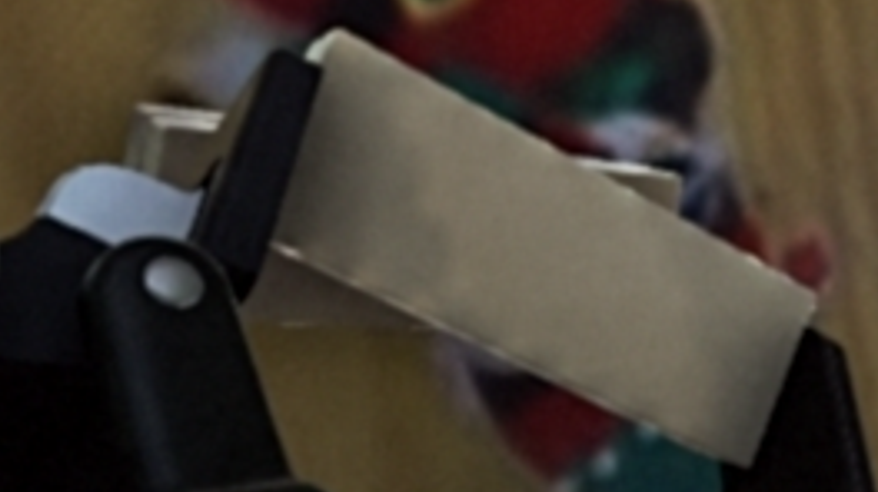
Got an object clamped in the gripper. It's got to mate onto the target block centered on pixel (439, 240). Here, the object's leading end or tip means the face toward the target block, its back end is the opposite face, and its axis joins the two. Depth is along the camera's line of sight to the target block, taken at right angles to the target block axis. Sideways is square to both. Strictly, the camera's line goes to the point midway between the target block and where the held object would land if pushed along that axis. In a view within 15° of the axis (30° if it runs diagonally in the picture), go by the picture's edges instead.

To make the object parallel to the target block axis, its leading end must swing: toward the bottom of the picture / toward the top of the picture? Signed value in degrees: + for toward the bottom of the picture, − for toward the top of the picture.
-7
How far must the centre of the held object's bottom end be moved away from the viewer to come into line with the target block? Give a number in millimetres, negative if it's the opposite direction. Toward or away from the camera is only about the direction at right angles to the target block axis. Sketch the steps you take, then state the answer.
Leading end at [517, 257], target block at [439, 240]
Gap along the axis ≈ 7.3 mm
Pushed straight on, it lands at [497, 247]
Its miss has a component of 54.2 px away from the viewer
Scale that way ≈ 6.63 px/mm
Offset = 54.2 / 6.63 = 8.2 mm
Answer: -8.2
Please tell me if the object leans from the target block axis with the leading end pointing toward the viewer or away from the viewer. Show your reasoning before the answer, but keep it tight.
Leading end at [517, 257]
10 mm back along its center line: [545, 260]
If it were straight, that would be at [548, 272]
The difference has a component of 7.6 px toward the viewer
At about 6.98 px/mm, that's 7.6 / 6.98 = 1.1 mm
Its back end leans asin(1.1 / 10) = 6° that way, so its leading end points away from the viewer
Answer: away
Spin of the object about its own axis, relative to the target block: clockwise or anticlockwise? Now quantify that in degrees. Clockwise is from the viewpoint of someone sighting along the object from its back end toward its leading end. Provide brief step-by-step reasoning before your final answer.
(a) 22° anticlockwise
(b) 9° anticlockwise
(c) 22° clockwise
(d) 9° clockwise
Across its leading end, its midline runs from [476, 345] to [556, 174]
Matched to the target block, that would run from [509, 353] to [525, 164]
So it's rolled about 22° clockwise
Answer: c
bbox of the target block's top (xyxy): [129, 121, 686, 337]
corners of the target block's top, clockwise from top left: [162, 121], [686, 174], [664, 337], [129, 324]
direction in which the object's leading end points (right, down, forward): [-0.44, 0.14, 0.89]
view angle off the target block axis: 22°
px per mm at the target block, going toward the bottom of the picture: 7.5
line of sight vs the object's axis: 21°
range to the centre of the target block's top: 17.0 cm
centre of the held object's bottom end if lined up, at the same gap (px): [458, 250]
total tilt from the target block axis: 9°
